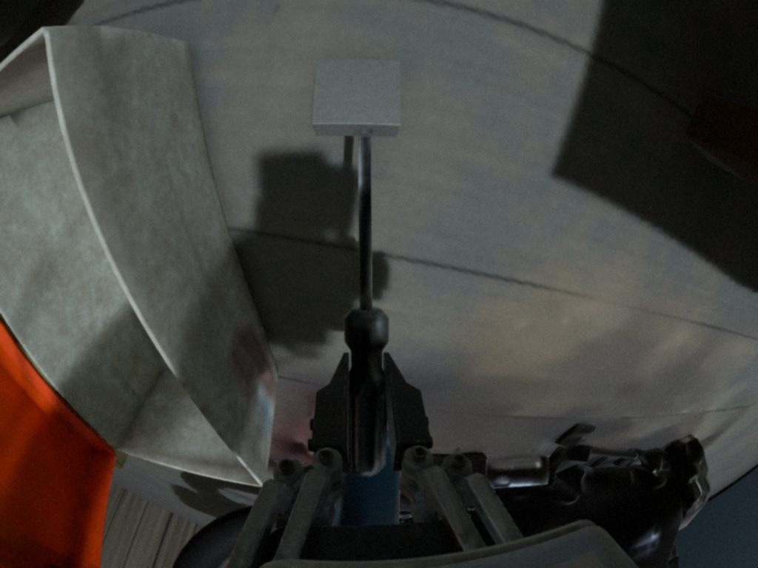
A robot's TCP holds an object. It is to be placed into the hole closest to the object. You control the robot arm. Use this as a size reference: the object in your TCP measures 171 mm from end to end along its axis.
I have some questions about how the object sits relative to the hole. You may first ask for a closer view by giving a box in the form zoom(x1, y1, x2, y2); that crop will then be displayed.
zoom(310, 100, 410, 200)
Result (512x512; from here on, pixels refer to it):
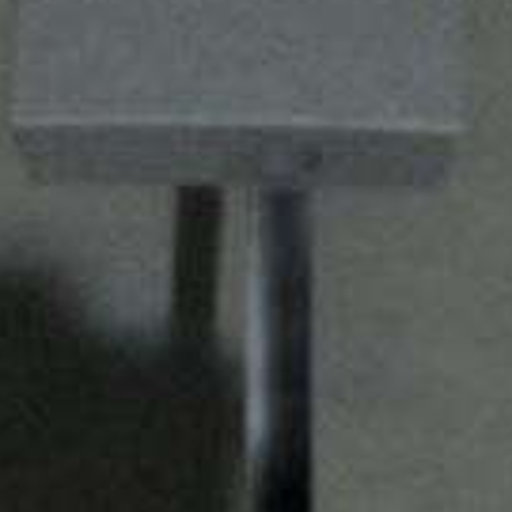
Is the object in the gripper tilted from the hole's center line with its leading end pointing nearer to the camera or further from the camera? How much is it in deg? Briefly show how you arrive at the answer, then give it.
Leading end at [280, 188]
20 mm back along its center line: [276, 405]
If it were straight, that would be at [276, 402]
The difference has a component of 3.4 px further from the camera
At about 2.65 px/mm, that's 3.4 / 2.65 = 1.3 mm
Its rear end leans asin(1.3 / 20) = 4° that way, so its leading end points nearer to the camera
So: 4° nearer
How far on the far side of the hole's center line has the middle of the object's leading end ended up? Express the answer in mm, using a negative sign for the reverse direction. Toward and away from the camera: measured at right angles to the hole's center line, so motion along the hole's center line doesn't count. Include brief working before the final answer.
Leading end at [280, 188], hole at [282, 159]
Gap along the axis ≈ 2.0 mm
Pushed straight in, it lands at [280, 168]
Its miss has a component of 8.4 px further from the camera
Scale that way ≈ 4.07 px/mm
Offset = 8.4 / 4.07 = 2.1 mm
So: 2.1
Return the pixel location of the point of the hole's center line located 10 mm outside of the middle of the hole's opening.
[279, 264]
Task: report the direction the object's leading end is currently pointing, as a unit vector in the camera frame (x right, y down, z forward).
[0.01, -0.99, -0.15]
